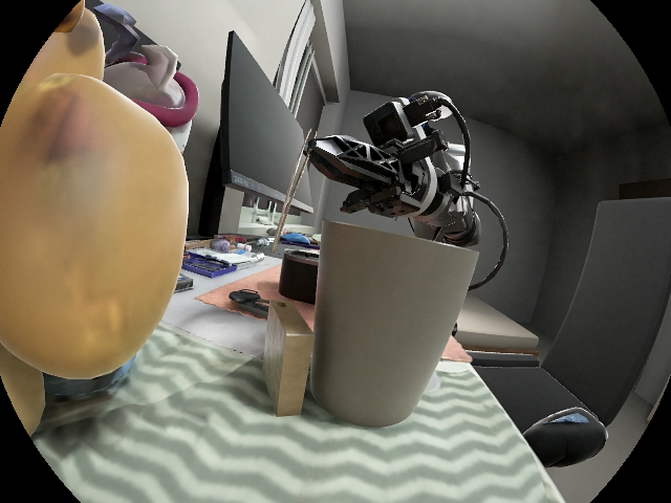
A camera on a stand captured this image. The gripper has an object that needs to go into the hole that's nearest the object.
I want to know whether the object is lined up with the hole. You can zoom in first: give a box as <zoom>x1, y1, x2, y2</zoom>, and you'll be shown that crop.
<zoom>200, 190, 340, 330</zoom>
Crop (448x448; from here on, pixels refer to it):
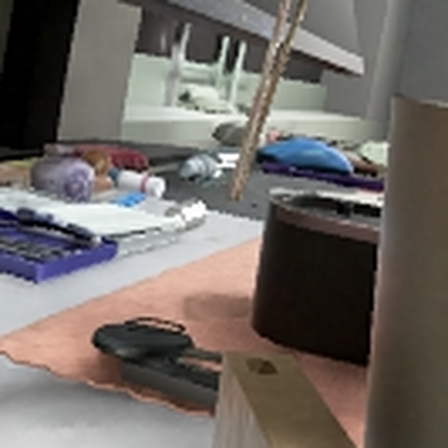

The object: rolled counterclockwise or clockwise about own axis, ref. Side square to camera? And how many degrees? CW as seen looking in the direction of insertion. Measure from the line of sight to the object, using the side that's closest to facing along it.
Hard to tell from this view: somewhere between 22° clockwise and 25° counterclockwise. I'd look again from closer, or from another side.

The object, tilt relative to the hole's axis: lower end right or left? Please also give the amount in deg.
6° left

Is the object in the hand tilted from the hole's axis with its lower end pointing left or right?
left

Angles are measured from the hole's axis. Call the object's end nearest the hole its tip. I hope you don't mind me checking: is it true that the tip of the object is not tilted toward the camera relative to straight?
No

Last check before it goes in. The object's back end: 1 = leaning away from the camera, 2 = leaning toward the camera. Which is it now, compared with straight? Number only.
1

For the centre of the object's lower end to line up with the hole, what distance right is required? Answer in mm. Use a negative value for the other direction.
9

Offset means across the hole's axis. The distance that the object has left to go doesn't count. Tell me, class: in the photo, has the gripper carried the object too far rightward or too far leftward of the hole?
It has carried it too far leftward.

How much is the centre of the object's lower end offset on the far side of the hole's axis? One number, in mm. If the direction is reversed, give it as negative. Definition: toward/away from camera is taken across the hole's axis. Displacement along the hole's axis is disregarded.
5

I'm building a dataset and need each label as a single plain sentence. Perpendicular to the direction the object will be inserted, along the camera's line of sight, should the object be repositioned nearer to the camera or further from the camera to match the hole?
It should be repositioned nearer to the camera.
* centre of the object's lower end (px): x=232, y=200
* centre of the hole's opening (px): x=260, y=366
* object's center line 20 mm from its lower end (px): x=263, y=98
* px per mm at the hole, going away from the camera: 1.9
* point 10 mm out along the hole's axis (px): x=268, y=314
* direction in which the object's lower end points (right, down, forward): [-0.22, 0.95, -0.23]
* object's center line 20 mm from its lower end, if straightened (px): x=250, y=90
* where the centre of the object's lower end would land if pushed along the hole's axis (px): x=211, y=349
